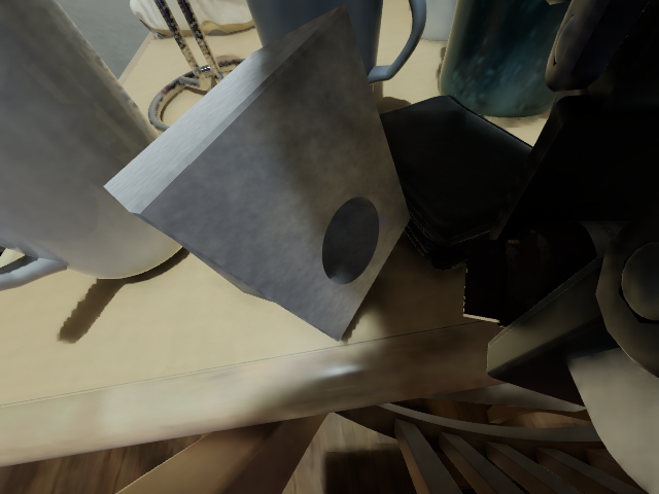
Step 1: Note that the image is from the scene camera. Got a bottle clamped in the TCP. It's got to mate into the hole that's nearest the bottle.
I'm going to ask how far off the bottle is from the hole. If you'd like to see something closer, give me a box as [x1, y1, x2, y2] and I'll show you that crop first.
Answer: [270, 70, 600, 400]
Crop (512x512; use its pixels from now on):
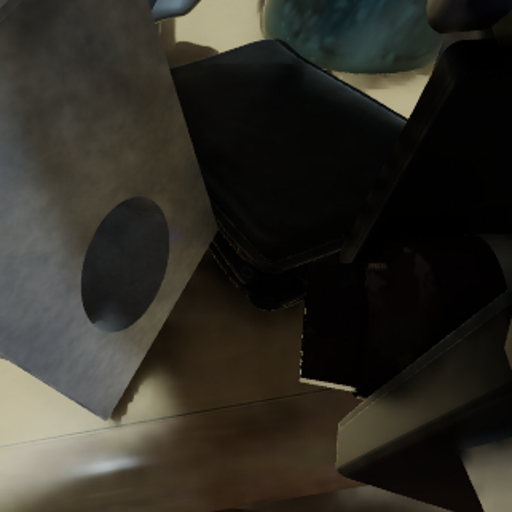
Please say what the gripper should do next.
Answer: Tilt the bottle's rear end 13.8° down in the image and 10.3° toward the camera, pivoting on its leading end. Then push it straight in.
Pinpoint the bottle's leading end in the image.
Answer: (303, 322)
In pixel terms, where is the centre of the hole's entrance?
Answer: (130, 267)
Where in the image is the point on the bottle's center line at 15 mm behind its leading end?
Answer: (436, 335)
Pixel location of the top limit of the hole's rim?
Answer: (152, 200)
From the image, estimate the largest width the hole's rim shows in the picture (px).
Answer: 140 px
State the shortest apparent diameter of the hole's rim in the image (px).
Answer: 81 px
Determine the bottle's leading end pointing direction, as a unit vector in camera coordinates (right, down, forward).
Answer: [-0.87, -0.05, 0.50]
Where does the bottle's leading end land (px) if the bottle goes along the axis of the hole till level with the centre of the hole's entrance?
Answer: (131, 268)
